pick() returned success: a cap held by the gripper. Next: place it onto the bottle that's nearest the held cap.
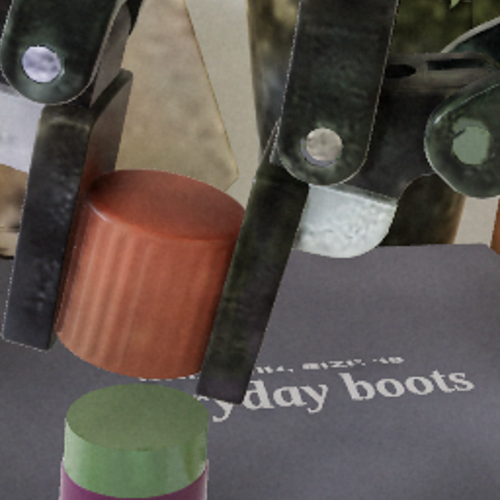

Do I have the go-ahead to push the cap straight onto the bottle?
Not yet. Tilt the cap's upper end 10° left and 5° farther from the camera, pivoting on its bottom. Shift the cap 0.1 cm right and 0.1 cm closer to the camera. Then slide it straight on.
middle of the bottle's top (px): [138, 415]
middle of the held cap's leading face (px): [137, 335]
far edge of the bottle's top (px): [140, 383]
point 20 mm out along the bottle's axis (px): [145, 290]
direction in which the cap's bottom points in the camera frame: [-0.30, 0.89, 0.33]
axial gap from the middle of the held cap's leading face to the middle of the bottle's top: 1.2 cm
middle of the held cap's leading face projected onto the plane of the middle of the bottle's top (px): [133, 411]
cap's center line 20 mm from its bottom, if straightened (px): [144, 206]
